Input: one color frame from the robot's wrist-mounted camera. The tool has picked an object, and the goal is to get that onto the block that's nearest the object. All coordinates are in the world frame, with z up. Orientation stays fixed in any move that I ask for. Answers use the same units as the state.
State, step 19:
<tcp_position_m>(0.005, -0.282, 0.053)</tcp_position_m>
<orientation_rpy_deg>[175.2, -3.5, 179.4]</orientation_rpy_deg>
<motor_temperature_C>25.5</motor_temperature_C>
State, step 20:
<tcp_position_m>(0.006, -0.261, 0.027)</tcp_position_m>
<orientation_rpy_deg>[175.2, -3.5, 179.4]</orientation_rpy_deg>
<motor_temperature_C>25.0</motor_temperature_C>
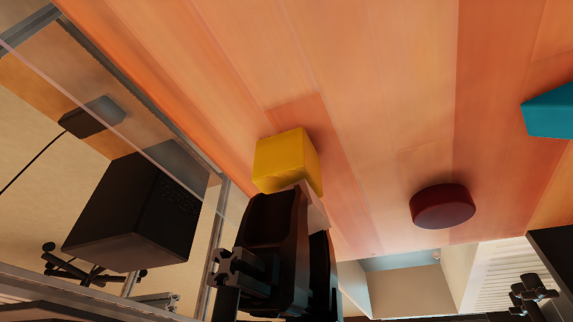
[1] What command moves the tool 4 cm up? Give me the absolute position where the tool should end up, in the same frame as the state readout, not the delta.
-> (0.006, -0.261, 0.067)
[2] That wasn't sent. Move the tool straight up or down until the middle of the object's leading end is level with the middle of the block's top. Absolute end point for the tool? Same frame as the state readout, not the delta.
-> (0.006, -0.261, 0.020)
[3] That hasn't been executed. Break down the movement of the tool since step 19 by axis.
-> (0.001, 0.021, -0.026)
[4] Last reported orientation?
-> [175.2, -3.5, 179.4]
